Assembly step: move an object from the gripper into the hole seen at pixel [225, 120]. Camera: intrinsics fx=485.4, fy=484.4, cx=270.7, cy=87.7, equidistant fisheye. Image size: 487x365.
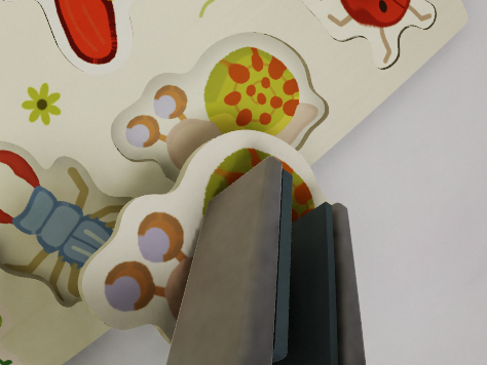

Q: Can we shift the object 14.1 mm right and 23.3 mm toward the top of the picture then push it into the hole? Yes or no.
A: No. Tilt the object's rear end 17° left and 22° toward the bottom of the picture, pivoting on its leading end. Then make that move, and push it straight in.
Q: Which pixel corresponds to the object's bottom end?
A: [225, 249]
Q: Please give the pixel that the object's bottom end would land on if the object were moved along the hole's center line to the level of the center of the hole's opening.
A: [186, 190]
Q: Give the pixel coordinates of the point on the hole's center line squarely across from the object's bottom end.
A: [279, 153]
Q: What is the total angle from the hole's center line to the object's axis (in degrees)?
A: 29°
